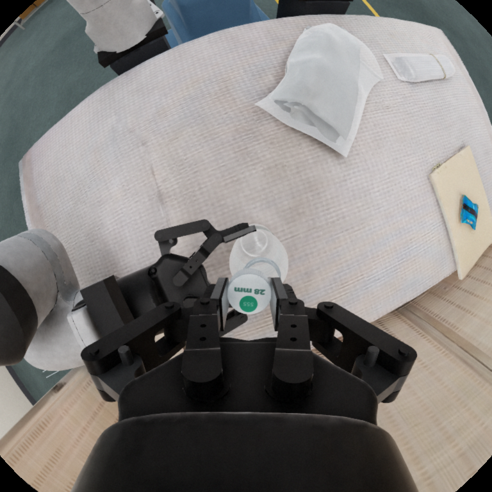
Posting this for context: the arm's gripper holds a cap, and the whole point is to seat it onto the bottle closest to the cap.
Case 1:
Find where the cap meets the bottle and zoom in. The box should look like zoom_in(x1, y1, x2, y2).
zoom_in(170, 230, 280, 340)
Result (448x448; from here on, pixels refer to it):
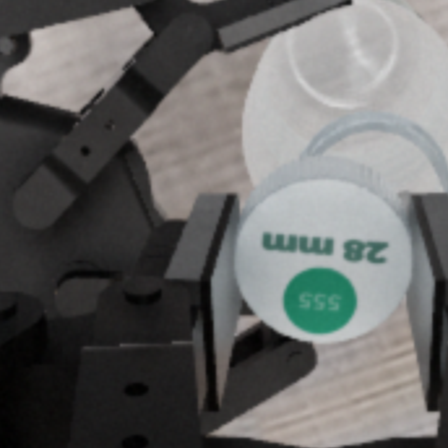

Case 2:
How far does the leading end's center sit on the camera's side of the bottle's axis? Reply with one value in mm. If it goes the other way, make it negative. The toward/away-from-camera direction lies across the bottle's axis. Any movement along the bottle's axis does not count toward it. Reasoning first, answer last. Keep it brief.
Leading end at (323, 237), bottle at (377, 215)
Gap along the axis ≈ 4.2 mm
Pushed straight on, it lands at (323, 229)
Its miss has a component of 9.6 px away from the camera
Scale that way ≈ 5.15 px/mm
Offset = 9.6 / 5.15 = 1.9 mm
Answer: -1.9
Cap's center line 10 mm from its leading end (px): (323, 256)
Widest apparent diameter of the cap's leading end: 172 px
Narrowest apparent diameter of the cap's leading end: 161 px
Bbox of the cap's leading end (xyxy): [238, 154, 409, 315]
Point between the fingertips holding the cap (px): (323, 259)
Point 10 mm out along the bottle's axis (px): (380, 233)
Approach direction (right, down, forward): [0.02, -0.14, 0.99]
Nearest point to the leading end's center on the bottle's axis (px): (378, 222)
